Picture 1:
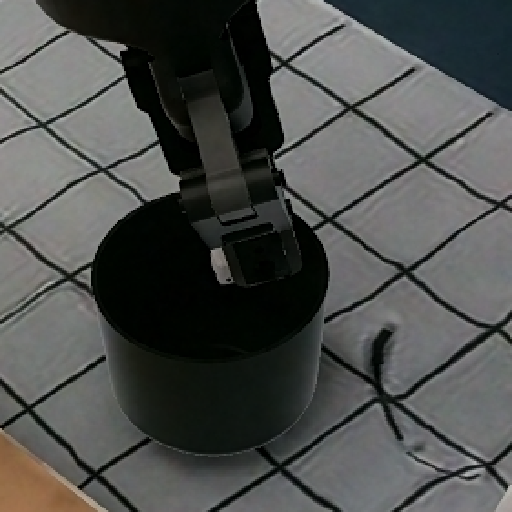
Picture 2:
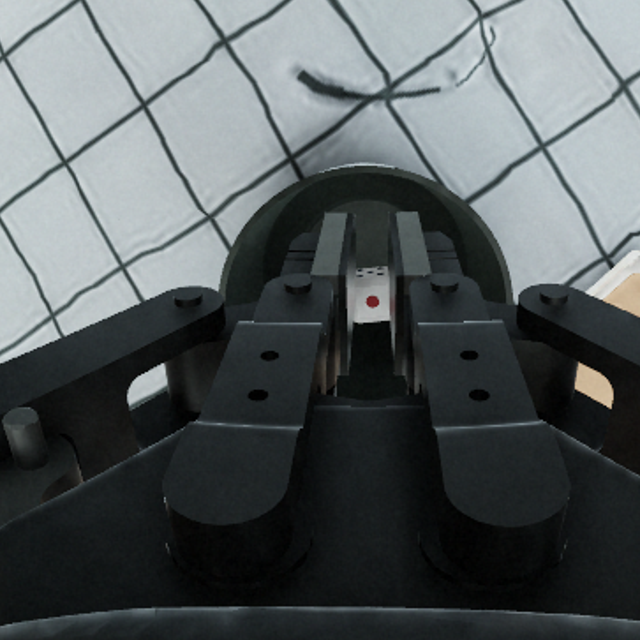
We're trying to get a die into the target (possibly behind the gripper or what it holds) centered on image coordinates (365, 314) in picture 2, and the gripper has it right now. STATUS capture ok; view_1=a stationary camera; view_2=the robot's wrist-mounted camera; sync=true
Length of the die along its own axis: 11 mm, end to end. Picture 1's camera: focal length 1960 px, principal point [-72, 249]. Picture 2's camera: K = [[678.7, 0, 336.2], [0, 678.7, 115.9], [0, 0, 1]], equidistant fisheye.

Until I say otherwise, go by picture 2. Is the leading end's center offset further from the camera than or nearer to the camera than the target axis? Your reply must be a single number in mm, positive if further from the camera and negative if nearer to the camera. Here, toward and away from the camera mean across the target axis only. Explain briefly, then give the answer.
Picture 2: leading end at [373, 287], target at [365, 314]
Picture 1: leading end at [232, 272], target at [208, 272]
Let g be the gap along the axis, d the offset away from picture 2's camera, and s the offset to the right in picture 2
s ≈ 2.1 mm
In picture 2 it looks -6.7 mm out along the axis: 0.29 g + 0.96 d - 0.02 s = -6.7
In picture 1 it looks -0.3 mm out along the axis: 0.67 g - 0.11 d - 0.73 s = -0.3
Solving: g = 0.7 mm, d = -7.1 mm
Answer: -7.1
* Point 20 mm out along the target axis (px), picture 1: [207, 229]
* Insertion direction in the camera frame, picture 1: [0.13, 0.68, 0.72]
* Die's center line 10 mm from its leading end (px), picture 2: [372, 300]
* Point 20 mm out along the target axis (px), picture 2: [365, 340]
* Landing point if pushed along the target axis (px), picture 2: [372, 286]
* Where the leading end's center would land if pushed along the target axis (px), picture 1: [232, 273]
